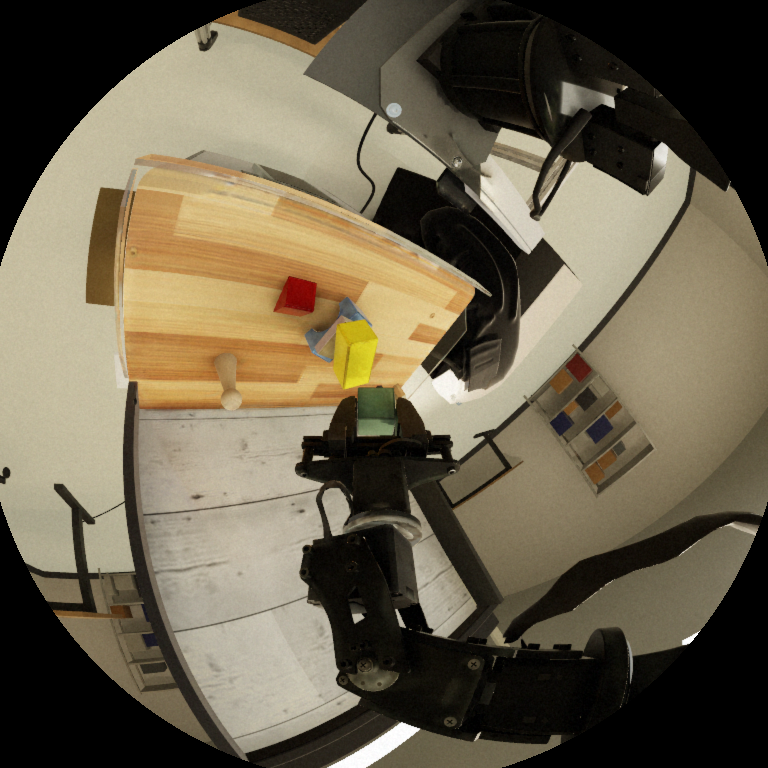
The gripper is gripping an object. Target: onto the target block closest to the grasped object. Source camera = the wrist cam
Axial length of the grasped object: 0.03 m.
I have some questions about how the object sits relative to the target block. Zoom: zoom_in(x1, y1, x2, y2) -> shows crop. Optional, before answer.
zoom_in(320, 320, 450, 450)
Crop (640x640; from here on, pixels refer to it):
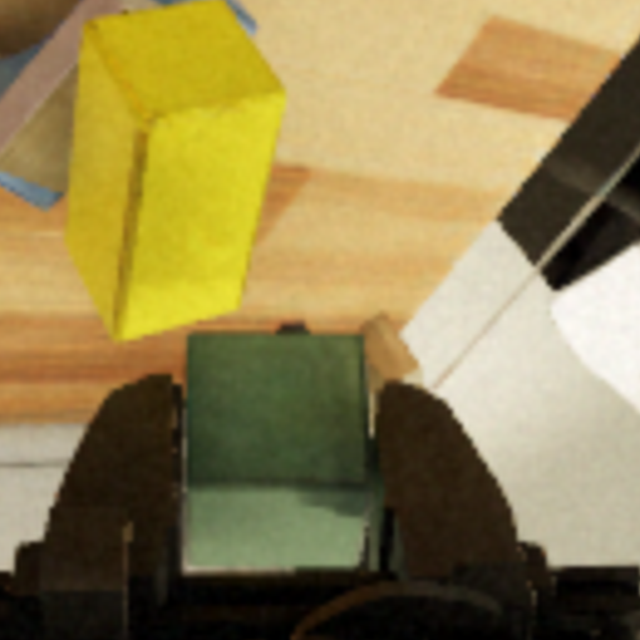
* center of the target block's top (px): x=198, y=228
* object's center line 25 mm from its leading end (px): x=275, y=505
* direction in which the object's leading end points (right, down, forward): [-0.04, -0.80, 0.60]
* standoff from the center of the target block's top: 33.1 mm
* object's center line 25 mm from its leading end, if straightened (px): x=340, y=492
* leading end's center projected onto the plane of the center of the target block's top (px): x=192, y=242

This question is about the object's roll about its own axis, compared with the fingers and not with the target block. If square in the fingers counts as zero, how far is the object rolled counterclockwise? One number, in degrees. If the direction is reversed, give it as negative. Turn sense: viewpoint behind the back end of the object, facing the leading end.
-1

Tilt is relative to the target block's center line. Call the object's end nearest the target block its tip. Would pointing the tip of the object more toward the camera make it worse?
No

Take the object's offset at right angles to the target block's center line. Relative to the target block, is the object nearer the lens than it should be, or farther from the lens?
Farther

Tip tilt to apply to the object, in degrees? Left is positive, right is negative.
+24°

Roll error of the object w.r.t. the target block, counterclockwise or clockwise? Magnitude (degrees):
counterclockwise, 8 degrees
